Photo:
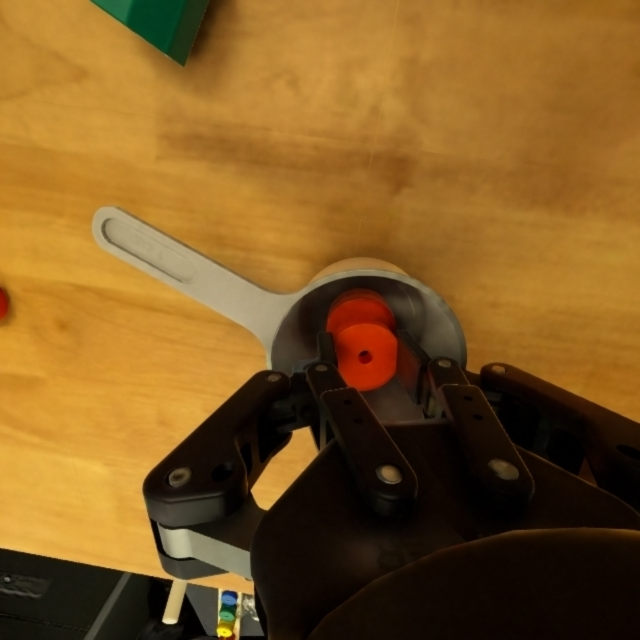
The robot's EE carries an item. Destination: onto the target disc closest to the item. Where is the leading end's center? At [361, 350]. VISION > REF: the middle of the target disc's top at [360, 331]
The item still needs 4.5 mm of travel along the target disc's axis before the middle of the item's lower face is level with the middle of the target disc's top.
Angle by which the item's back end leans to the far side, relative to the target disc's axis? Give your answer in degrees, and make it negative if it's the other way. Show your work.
Leading end at [361, 350]
10 mm back along its center line: [364, 358]
If it were straight, that would be at [361, 359]
The difference has a component of 1.2 px to the near side
At about 1.74 px/mm, that's 1.2 / 1.74 = 0.7 mm
Its back end leans asin(0.7 / 10) = 4° that way, so its leading end points to the far side
Final answer: -4

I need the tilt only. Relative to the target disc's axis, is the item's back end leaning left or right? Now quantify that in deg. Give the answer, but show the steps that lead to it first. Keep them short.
Leading end at [361, 350]
10 mm back along its center line: [364, 358]
If it were straight, that would be at [361, 359]
The difference has a component of 3.0 px right
At about 1.99 px/mm, that's 3.0 / 1.99 = 1.5 mm
Its back end leans asin(1.5 / 10) = 9° that way, so its leading end points left
Final answer: right, 9 degrees

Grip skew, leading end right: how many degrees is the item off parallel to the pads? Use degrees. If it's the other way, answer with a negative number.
0

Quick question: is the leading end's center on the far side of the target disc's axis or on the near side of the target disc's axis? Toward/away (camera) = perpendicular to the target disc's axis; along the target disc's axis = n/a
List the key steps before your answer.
Leading end at [361, 350], target disc at [360, 331]
Gap along the axis ≈ 4.5 mm
Pushed straight on, it lands at [361, 347]
Its miss has a component of 15.3 px to the far side
Scale that way ≈ 1.67 px/mm
Offset = 15.3 / 1.67 = 9.2 mm
Final answer: far side

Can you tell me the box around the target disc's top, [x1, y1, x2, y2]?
[326, 298, 396, 362]

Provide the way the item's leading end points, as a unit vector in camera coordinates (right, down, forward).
[-0.05, -0.30, 0.95]
